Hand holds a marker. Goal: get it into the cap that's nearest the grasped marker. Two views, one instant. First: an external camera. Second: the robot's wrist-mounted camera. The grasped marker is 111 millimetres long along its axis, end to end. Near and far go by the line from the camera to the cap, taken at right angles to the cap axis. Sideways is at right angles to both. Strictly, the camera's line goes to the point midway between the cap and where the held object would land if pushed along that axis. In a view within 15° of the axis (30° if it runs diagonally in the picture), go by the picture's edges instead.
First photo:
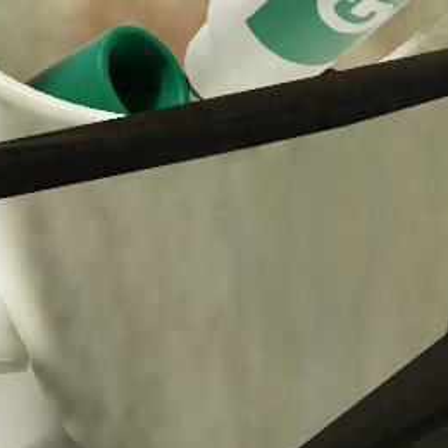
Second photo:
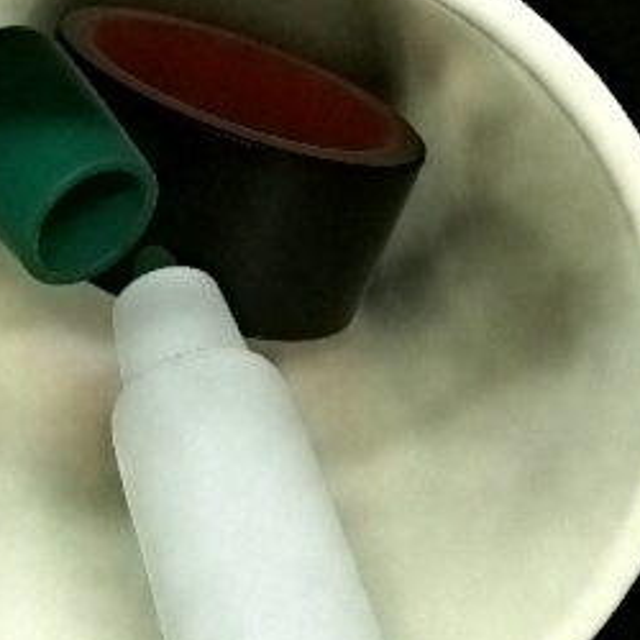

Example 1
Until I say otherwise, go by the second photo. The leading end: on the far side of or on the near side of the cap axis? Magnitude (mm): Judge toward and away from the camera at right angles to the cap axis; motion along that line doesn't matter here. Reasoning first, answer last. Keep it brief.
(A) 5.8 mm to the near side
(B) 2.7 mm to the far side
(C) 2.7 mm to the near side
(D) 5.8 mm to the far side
The second photo: leading end at x=150, y=255, cap at x=92, y=224
The first photo: leading end at x=199, y=88, cap at x=146, y=81
Let g be the gap along the axis, d the offset away from the second photo's camera, and s the offset to the right in the second photo
s ≈ 2.7 mm
In the second photo it looks 6.2 mm out along the axis: 0.79 g + 0.61 d - 0.01 s = 6.2
In the first photo it looks 4.8 mm across the axis (down is positive): 0.96 d - 0.29 s = 4.8
Solving: g = 3.4 mm, d = 5.8 mm
=> D
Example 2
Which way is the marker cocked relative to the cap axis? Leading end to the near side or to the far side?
far side
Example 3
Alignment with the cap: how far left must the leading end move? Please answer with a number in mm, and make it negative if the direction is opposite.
+2.7
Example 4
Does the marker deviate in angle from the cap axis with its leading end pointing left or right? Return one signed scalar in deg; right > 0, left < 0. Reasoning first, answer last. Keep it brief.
Leading end at x=150, y=255
30 mm back along its center line: x=219, y=479
If it were straight, that would be at x=311, y=458
The difference has a component of 84.2 px left
At about 10.81 px/mm, that's 84.2 / 10.81 = 7.8 mm
Its rear end leans asin(7.8 / 30) = 15° that way, so its leading end points right
=> +15
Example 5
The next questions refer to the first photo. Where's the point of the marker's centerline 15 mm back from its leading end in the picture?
x=246, y=47
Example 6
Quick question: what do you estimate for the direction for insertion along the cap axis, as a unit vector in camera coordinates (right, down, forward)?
[-0.65, 0.38, 0.66]
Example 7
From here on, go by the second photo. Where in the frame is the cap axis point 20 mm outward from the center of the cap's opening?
x=193, y=355
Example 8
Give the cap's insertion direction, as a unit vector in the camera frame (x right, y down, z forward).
[-0.43, -0.71, 0.56]
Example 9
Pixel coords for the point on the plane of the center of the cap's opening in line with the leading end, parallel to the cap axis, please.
x=133, y=234
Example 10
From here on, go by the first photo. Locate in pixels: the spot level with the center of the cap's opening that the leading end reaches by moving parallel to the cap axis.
x=183, y=99
